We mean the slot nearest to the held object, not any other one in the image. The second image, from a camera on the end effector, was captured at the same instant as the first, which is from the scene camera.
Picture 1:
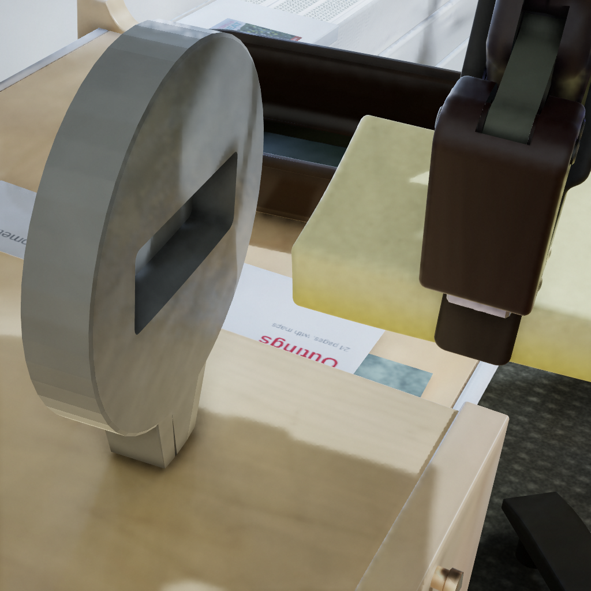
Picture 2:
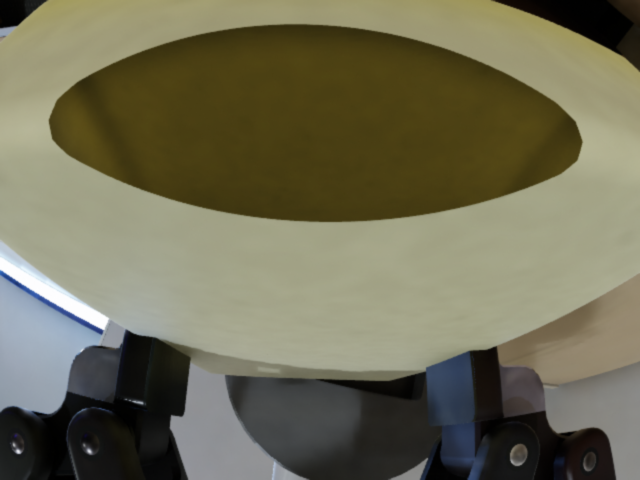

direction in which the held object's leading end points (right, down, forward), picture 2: [-0.08, 0.48, 0.87]
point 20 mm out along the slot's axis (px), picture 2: (363, 350)
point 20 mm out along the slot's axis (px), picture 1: (252, 255)
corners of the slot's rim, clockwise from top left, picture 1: (238, 148), (233, 226), (134, 340), (135, 254)
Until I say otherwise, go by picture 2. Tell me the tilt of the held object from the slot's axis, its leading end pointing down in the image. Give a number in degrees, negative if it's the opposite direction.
-1
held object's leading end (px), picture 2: (301, 348)
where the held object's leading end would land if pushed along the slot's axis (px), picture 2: (299, 362)
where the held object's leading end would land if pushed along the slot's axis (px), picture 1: (223, 179)
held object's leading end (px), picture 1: (326, 205)
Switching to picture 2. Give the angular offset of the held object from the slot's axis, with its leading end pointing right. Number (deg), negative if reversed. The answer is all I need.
0
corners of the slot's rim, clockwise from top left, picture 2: (289, 312), (429, 346), (421, 401), (272, 367)
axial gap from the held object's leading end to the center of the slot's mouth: 33.8 mm
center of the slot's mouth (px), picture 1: (189, 238)
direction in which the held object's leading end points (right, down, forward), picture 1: [-0.94, -0.24, 0.26]
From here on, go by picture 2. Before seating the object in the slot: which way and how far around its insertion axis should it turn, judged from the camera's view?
clockwise 13°
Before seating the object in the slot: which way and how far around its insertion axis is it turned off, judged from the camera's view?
counterclockwise 13°
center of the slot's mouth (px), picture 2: (355, 358)
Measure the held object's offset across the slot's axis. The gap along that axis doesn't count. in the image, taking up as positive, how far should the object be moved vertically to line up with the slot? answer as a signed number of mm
+2.0 mm
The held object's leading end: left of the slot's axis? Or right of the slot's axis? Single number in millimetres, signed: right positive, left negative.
-25.9
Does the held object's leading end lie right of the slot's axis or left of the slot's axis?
left
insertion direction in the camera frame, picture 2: [-0.08, 0.50, 0.86]
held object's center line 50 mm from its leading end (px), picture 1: (489, 242)
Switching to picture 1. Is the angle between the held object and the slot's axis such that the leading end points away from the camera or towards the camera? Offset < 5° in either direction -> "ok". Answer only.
ok
